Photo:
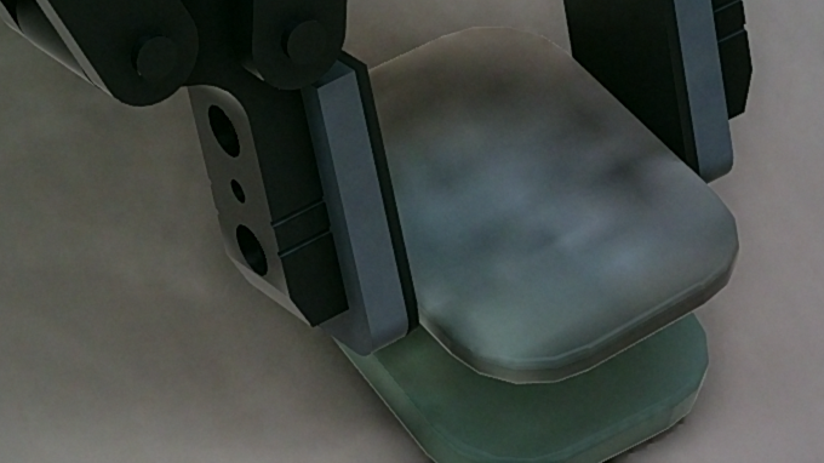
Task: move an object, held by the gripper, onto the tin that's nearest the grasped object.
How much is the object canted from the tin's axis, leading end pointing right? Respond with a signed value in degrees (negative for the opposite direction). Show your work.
Leading end at (509, 208)
10 mm back along its center line: (510, 147)
If it were straight, that would be at (524, 152)
The difference has a component of 14.9 px left
At about 8.63 px/mm, that's 14.9 / 8.63 = 1.7 mm
Its top leans asin(1.7 / 10) = 10° that way, so its leading end points right
Answer: 10
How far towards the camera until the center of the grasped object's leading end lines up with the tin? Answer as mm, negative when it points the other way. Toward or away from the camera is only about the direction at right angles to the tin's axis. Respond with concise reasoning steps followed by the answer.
Leading end at (509, 208), tin at (491, 275)
Gap along the axis ≈ 13.0 mm
Pushed straight on, it lands at (491, 279)
Its miss has a component of 4.4 px closer to the camera
Scale that way ≈ 6.26 px/mm
Offset = 4.4 / 6.26 = 0.7 mm
Answer: -0.7
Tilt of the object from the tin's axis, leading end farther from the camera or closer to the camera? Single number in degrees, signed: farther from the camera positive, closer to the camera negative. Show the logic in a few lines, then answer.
If it were straight, the object would be seen about 42° from end-on
It's seen about 45° from end-on
Its top leans 45 - 42 = 3° farther from the camera, so its leading end points closer to the camera
Answer: -3
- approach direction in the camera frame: [-0.15, 0.67, 0.73]
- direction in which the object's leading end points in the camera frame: [0.01, 0.72, 0.69]
